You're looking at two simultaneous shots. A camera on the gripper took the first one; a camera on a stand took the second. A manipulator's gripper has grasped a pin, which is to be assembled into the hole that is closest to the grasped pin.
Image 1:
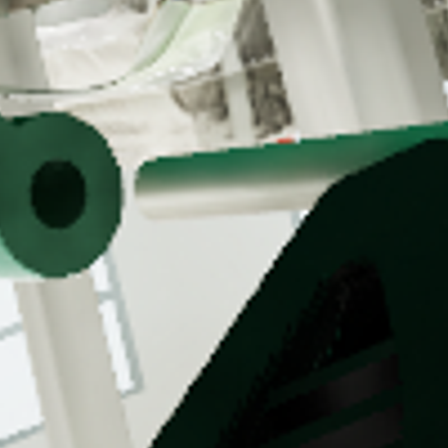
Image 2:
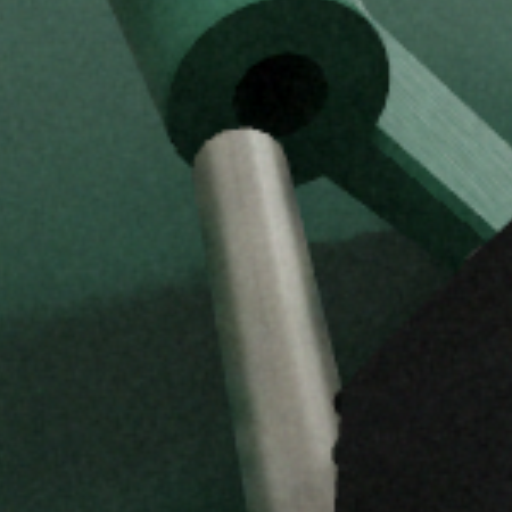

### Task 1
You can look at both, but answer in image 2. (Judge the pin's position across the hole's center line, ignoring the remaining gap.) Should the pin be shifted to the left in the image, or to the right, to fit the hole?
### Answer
It should be shifted to the right.

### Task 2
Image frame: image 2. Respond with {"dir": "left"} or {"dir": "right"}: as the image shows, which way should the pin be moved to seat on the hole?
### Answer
{"dir": "right"}

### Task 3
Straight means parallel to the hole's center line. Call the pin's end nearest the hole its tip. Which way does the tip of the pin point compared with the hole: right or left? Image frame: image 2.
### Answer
Right

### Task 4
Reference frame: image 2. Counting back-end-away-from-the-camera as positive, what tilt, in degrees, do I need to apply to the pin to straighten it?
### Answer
4 degrees

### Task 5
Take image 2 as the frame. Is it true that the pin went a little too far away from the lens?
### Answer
No

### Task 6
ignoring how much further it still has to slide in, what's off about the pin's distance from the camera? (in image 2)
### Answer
it's too close

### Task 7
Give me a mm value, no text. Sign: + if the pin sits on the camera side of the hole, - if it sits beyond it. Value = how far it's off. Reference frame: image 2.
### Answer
3.4
